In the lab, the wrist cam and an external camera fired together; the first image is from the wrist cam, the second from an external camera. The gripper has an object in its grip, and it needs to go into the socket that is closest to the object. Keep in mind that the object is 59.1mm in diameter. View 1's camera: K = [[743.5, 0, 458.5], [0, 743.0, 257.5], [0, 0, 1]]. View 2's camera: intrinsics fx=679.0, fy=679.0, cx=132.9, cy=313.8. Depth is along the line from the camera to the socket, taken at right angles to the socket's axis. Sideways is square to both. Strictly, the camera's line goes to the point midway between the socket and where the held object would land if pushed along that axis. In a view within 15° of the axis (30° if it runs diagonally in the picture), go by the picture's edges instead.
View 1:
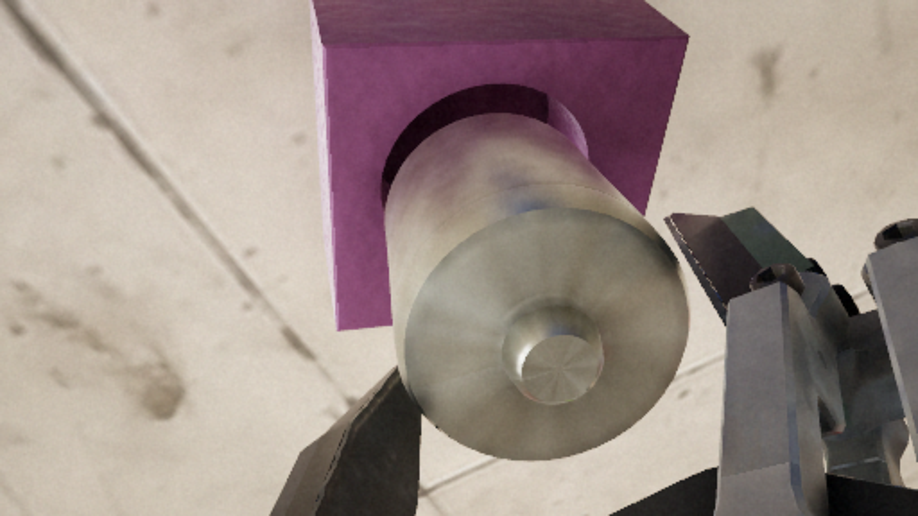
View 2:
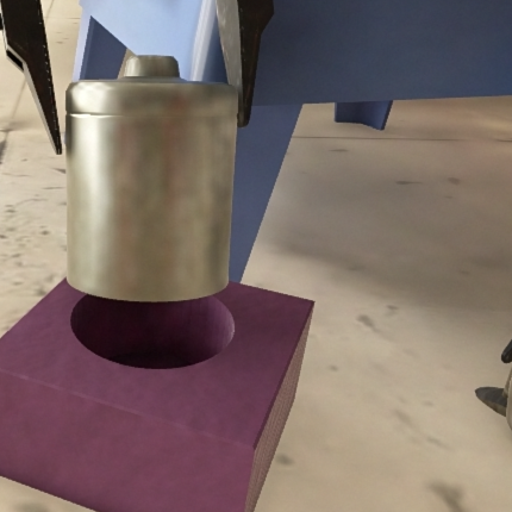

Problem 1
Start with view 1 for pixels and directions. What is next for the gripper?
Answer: Swing the object's rear end 15° to the far side, pivoting on its leading end. Shift the object 0.003 m right. Then slide it straight in.

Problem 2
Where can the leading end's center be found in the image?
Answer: [493, 220]

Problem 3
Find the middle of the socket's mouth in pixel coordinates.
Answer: [487, 184]

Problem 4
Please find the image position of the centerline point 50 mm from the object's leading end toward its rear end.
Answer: [530, 302]

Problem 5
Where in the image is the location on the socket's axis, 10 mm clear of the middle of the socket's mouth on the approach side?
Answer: [496, 202]

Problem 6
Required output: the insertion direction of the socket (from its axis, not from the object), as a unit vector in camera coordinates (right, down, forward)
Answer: [-0.22, -0.59, 0.78]

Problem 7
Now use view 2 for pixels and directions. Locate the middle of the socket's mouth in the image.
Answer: [152, 319]

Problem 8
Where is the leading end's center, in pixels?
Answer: [147, 278]

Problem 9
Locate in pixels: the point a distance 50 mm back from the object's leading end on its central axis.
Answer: [150, 138]

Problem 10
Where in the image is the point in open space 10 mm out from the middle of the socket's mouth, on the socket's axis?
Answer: [153, 296]

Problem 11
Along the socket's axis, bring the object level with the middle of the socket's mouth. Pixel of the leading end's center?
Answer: [145, 318]

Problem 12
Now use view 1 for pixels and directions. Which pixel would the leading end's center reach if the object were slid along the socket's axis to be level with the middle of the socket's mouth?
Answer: [478, 186]

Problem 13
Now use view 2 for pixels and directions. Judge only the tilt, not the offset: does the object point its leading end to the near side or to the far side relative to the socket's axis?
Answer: near side

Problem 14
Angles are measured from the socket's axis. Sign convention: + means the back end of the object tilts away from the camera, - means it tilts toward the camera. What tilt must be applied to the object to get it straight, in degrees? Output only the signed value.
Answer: -15

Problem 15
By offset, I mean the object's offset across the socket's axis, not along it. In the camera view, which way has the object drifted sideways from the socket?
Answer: To the left

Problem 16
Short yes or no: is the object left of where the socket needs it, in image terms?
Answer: Yes

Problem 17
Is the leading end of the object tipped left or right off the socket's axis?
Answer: right
